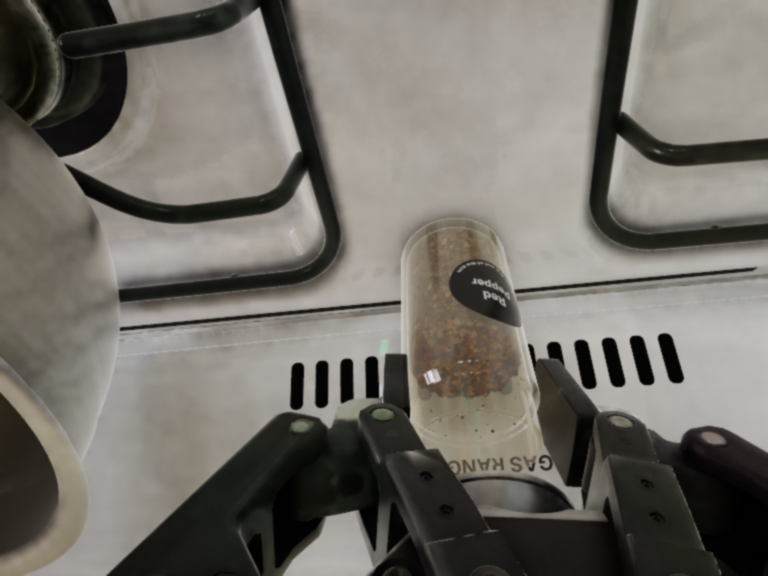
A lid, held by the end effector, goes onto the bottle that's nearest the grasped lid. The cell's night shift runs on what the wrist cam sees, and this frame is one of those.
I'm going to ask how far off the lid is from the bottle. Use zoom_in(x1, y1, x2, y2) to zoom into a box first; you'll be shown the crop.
zoom_in(370, 306, 640, 576)
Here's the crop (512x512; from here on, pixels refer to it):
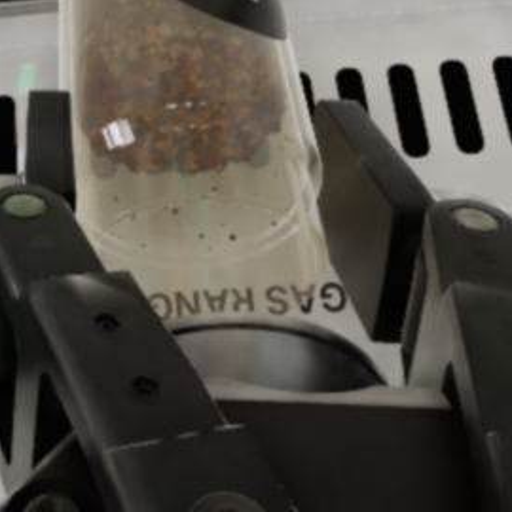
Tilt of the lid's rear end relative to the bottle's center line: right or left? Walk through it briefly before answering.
Leading end at (219, 421)
10 mm back along its center line: (231, 492)
If it were straight, that would be at (229, 498)
The difference has a component of 2.7 px right
At about 7.89 px/mm, that's 2.7 / 7.89 = 0.3 mm
Its rear end leans asin(0.3 / 10) = 2° that way, so its leading end points left
=> Right
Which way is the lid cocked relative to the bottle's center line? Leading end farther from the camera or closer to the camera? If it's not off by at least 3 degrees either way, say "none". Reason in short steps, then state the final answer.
If it were straight, the lid would be seen about 66° from end-on
It's seen about 57° from end-on
Its rear end leans 66 - 57 = 9° closer to the camera, so its leading end points farther from the camera
=> Farther
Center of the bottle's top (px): (199, 272)
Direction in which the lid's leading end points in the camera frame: [0.02, -0.52, 0.85]
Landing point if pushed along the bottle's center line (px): (201, 272)
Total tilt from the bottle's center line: 9 degrees
